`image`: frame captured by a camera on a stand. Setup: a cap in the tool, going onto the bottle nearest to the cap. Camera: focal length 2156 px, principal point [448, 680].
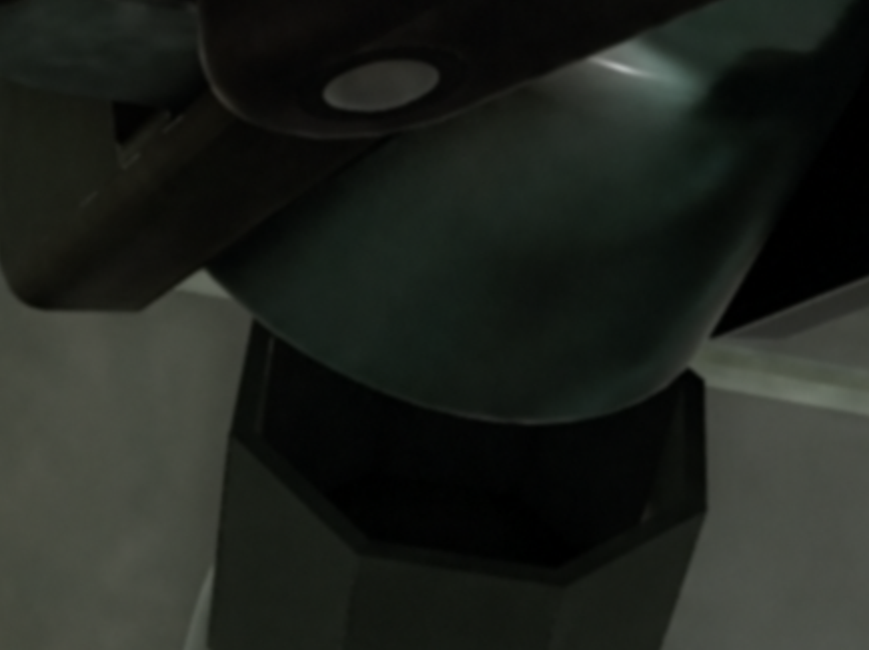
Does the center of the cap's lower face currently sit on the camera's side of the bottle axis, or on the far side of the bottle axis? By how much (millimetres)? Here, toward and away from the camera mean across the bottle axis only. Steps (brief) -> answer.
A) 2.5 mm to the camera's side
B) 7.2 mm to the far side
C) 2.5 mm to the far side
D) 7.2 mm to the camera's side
Bottom at [422, 218], bottle at [473, 405]
Gap along the axis ≈ 11.2 mm
Pushed straight on, it lands at [398, 364]
Its miss has a component of 26.0 px away from the camera
Scale that way ≈ 10.41 px/mm
Offset = 26.0 / 10.41 = 2.5 mm
So: C

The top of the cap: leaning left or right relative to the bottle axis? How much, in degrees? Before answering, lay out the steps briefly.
Bottom at [422, 218]
10 mm back along its center line: [484, 79]
If it were straight, that would be at [447, 71]
The difference has a component of 36.9 px right
At about 18.02 px/mm, that's 36.9 / 18.02 = 2.0 mm
Its top leans asin(2.0 / 10) = 12° that way, so its bottom points left
So: Right, 12 deg

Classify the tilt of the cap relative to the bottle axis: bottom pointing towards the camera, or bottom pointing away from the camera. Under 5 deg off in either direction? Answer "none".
none
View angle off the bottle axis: 50 deg
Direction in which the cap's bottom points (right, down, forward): [-0.35, 0.63, 0.70]
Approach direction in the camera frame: [-0.15, 0.66, 0.74]
